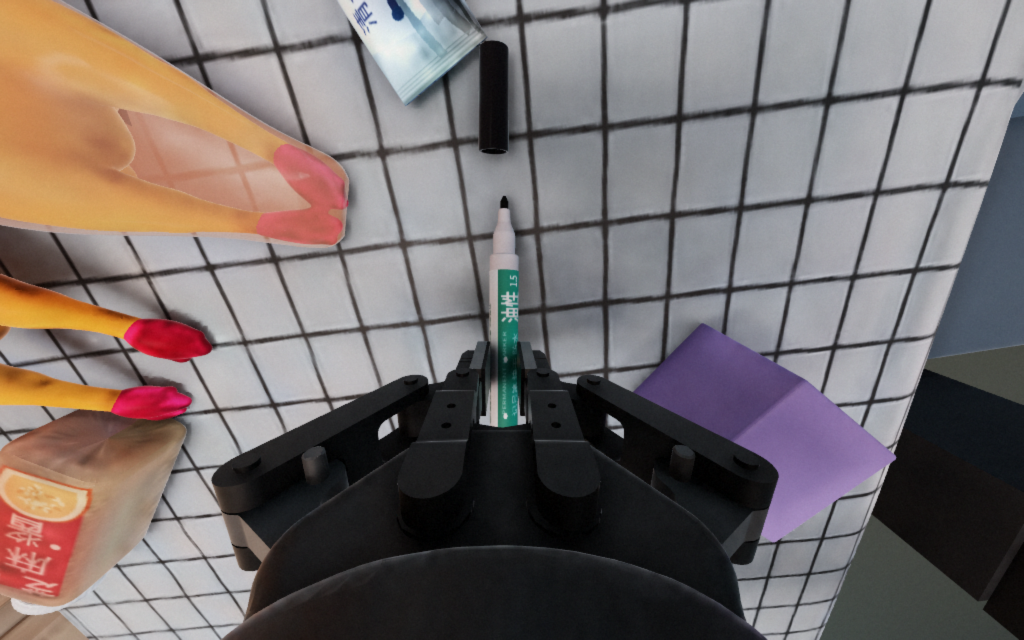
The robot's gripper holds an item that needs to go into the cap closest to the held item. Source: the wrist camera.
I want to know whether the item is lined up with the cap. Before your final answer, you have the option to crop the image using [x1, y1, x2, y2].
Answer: [440, 120, 600, 280]
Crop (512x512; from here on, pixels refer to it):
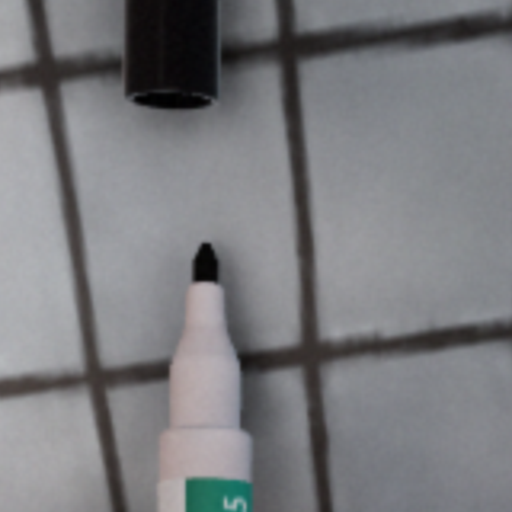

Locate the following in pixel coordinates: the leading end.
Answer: (205, 244)

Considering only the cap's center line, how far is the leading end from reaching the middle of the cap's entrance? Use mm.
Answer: 20 mm

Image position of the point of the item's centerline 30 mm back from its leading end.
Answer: (205, 427)

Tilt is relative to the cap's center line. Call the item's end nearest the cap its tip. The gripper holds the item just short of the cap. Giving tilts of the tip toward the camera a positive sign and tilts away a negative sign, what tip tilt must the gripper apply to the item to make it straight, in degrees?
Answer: +19°

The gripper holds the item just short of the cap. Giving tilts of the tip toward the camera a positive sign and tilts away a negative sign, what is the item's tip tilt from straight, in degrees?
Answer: -19°

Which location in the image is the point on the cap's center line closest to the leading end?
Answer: (171, 242)

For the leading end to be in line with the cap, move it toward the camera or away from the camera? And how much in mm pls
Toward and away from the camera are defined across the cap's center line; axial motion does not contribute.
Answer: Unclear from this view: probably between 10 mm toward and 1 mm away. I'd look again from closer, or from another side.

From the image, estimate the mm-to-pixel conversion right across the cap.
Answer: 6.4

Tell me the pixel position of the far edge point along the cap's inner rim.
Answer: (172, 108)

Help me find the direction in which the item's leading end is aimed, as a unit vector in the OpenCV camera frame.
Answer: [0.00, -1.00, -0.02]

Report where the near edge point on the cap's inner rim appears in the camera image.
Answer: (171, 93)
